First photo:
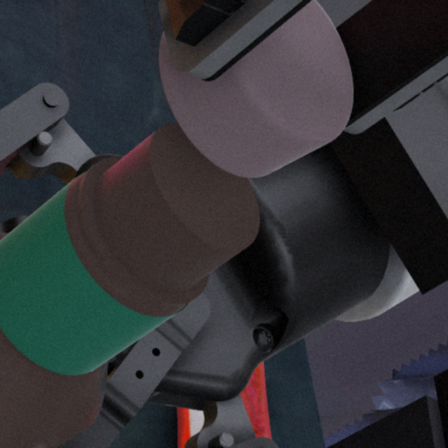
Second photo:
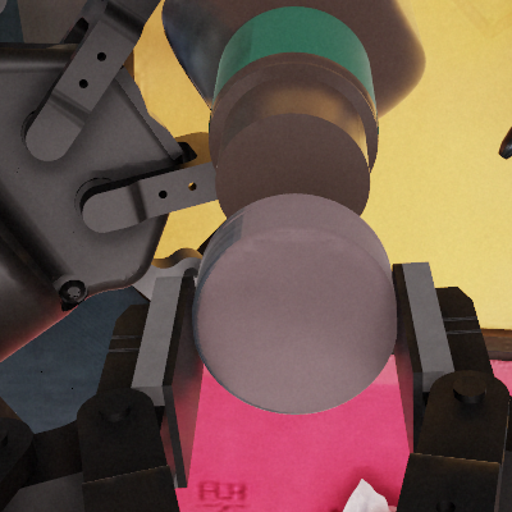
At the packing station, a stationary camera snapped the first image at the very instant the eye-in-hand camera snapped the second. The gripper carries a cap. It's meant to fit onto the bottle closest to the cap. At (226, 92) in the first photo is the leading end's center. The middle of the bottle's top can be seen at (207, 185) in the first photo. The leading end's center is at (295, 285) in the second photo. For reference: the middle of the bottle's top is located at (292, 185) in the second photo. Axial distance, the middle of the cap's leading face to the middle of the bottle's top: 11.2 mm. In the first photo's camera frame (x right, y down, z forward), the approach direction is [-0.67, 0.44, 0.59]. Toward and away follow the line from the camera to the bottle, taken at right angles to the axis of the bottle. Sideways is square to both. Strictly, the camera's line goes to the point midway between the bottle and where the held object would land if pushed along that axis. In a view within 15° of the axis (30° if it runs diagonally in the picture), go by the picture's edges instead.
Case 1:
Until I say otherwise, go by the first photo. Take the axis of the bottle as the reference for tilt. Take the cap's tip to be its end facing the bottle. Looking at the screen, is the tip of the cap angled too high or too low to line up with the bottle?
Too high
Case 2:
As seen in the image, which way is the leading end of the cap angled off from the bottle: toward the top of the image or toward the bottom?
top
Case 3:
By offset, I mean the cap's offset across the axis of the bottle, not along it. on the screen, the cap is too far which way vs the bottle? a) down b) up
b
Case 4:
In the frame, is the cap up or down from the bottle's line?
It's up from the line in the frame.
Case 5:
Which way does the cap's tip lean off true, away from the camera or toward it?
Away
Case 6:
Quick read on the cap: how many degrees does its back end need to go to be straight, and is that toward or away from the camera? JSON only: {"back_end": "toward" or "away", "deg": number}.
{"back_end": "away", "deg": 6}
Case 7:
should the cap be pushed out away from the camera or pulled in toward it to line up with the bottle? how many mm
pulled in toward the camera, 10.9 mm
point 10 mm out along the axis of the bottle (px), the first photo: (238, 161)
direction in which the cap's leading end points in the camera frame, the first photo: [-0.70, 0.28, 0.66]
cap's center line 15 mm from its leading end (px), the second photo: (294, 315)
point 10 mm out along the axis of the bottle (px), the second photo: (292, 208)
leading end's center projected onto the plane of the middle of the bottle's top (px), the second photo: (294, 257)
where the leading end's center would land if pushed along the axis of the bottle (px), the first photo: (192, 119)
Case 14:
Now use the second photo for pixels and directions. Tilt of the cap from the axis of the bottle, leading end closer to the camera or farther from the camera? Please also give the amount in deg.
10° farther
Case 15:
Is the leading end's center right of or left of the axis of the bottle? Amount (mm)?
0.4 mm right
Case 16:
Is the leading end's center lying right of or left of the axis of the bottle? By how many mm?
0.4 mm right
